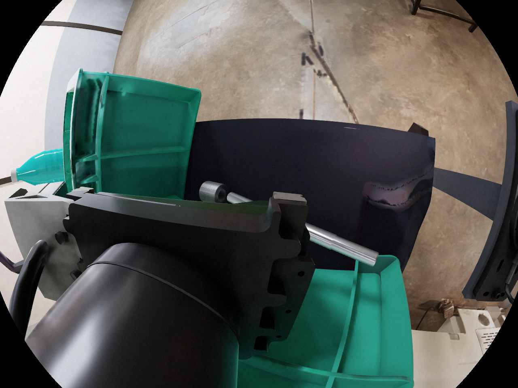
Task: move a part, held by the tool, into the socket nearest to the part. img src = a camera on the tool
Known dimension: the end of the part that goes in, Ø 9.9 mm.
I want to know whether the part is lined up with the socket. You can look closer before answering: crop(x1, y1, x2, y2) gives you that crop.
crop(190, 140, 290, 240)
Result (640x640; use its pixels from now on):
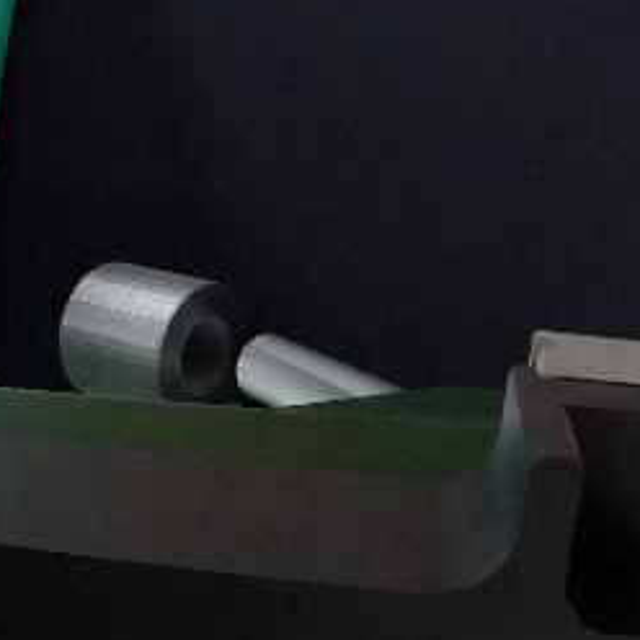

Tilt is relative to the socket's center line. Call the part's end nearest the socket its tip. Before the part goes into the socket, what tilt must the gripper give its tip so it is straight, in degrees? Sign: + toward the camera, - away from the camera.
+12.1°

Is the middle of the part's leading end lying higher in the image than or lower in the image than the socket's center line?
higher

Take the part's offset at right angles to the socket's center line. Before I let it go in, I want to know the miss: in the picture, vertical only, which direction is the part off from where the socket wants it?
Up

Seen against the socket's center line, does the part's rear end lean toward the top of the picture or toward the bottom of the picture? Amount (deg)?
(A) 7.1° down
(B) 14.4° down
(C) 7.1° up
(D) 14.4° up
A

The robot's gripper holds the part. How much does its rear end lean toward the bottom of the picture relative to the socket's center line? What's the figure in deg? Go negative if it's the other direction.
7.1

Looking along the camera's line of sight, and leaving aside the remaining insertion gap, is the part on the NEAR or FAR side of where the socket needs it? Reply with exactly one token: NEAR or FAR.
FAR

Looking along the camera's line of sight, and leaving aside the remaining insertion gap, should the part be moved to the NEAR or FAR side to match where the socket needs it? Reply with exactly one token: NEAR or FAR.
NEAR
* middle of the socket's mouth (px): [206, 355]
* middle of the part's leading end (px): [259, 363]
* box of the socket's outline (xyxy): [180, 316, 230, 393]
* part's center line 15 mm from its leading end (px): [324, 393]
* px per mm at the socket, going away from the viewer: 4.1
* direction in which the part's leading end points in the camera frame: [-0.72, -0.27, 0.63]
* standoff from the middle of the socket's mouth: 7 mm
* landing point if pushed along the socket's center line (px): [223, 354]
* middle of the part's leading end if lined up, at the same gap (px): [241, 364]
